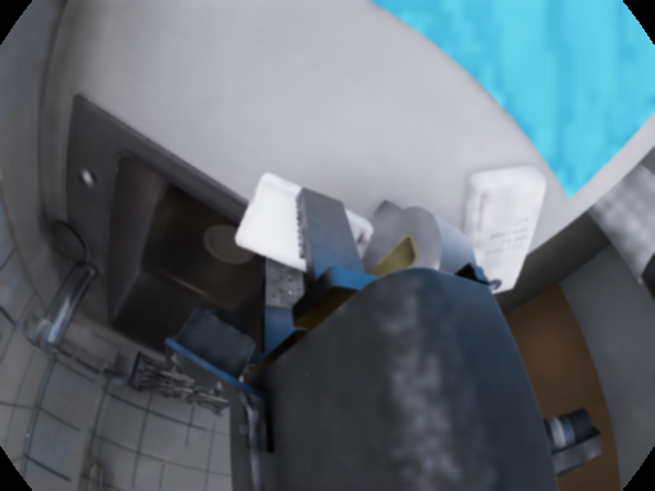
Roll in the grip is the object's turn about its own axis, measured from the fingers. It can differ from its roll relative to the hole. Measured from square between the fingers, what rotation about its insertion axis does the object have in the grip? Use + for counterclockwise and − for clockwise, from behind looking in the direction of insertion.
25°

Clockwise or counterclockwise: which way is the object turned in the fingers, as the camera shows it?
counterclockwise

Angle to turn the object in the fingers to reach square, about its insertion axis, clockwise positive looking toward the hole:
+25°

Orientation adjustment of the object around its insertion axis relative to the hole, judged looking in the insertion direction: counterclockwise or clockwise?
clockwise

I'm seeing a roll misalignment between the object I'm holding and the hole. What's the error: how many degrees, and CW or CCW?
26° CCW

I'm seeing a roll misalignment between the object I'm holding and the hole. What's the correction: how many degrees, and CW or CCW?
26° CW
